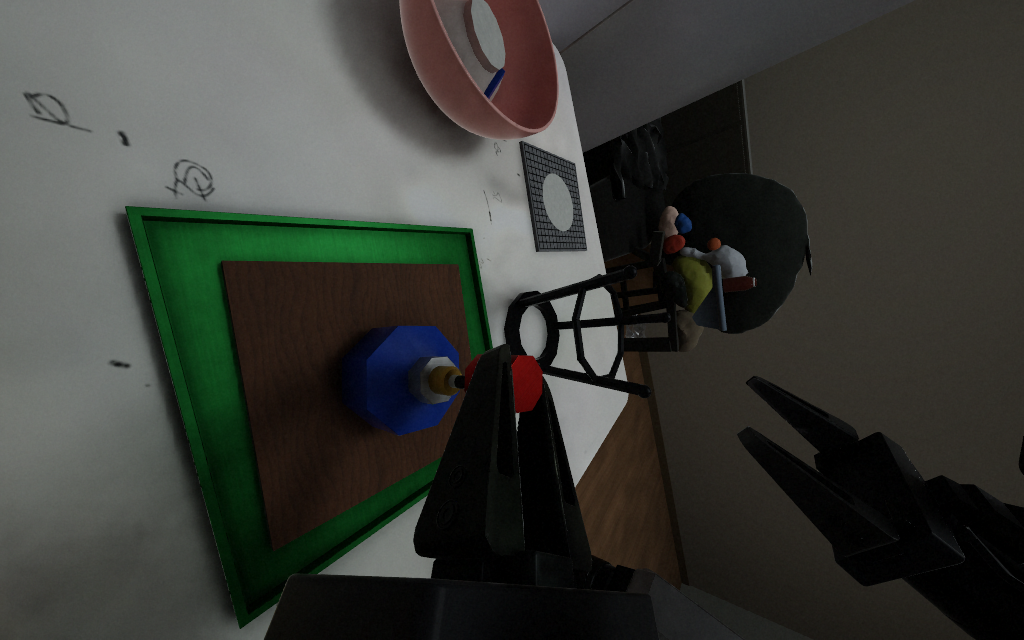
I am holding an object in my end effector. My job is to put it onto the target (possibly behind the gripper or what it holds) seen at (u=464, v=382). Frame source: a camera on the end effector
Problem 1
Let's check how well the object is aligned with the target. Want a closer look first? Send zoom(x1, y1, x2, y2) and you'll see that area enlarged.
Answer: zoom(440, 310, 570, 440)
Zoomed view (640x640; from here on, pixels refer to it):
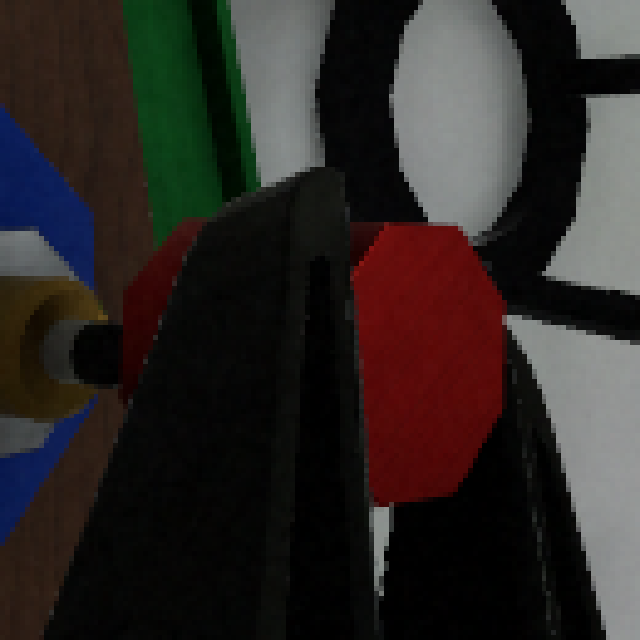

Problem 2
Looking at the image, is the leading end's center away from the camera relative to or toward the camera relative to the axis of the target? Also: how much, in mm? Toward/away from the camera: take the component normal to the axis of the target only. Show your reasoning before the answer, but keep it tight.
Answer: Leading end at (215, 340), target at (120, 356)
Gap along the axis ≈ 16.3 mm
Pushed straight on, it lands at (108, 330)
Its miss has a component of 14.5 px toward the camera
Scale that way ≈ 7.19 px/mm
Offset = 14.5 / 7.19 = 2.0 mm
Answer: Toward, 2.0 mm

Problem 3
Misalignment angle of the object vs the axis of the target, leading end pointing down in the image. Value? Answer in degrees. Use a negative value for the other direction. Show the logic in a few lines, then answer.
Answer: Leading end at (215, 340)
20 mm back along its center line: (363, 355)
If it were straight, that would be at (368, 353)
The difference has a component of 1.9 px down in the image
At about 11.24 px/mm, that's 1.9 / 11.24 = 0.2 mm
Its rear end leans asin(0.2 / 20) = 1° that way, so its leading end points up in the image
Answer: -1

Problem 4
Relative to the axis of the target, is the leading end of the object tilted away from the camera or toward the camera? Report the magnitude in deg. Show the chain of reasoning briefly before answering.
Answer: Leading end at (215, 340)
20 mm back along its center line: (363, 355)
If it were straight, that would be at (368, 353)
The difference has a component of 4.5 px toward the camera
At about 7.13 px/mm, that's 4.5 / 7.13 = 0.6 mm
Its rear end leans asin(0.6 / 20) = 2° that way, so its leading end points away from the camera
Answer: Away, 2°

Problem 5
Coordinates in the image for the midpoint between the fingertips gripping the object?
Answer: (377, 279)

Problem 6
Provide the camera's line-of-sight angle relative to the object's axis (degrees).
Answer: 42°

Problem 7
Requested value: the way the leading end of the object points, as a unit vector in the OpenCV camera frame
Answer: [-0.73, 0.06, 0.68]
